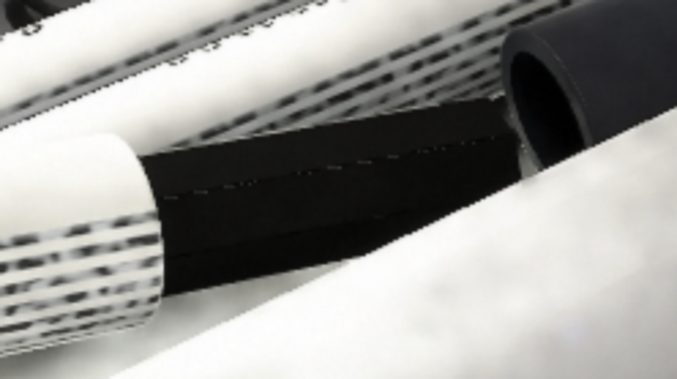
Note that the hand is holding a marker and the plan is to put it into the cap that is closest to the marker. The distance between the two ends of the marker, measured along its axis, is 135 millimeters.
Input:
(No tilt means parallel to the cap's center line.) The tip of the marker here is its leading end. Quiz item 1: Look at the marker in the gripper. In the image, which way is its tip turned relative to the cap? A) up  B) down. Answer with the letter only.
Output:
B
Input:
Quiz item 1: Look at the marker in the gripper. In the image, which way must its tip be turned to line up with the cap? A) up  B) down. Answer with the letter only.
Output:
A
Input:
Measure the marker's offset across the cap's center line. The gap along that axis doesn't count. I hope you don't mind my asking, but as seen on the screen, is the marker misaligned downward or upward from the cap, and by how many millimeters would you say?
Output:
Downward, 1.3 mm
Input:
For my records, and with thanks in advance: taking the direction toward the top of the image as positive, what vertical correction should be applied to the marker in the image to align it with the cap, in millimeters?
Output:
+1.3 mm
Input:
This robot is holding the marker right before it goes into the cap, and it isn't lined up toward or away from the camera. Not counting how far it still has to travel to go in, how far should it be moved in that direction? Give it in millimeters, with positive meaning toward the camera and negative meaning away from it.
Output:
-2.6 mm
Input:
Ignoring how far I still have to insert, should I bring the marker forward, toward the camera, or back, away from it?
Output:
I should bring it back.
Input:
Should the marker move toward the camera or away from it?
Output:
away
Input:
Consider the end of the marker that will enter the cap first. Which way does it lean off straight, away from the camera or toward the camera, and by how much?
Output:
Away from the camera, 12°
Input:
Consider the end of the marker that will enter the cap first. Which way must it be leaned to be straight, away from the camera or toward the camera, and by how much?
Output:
Toward the camera, 12°
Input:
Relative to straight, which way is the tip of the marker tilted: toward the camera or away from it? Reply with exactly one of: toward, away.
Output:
away
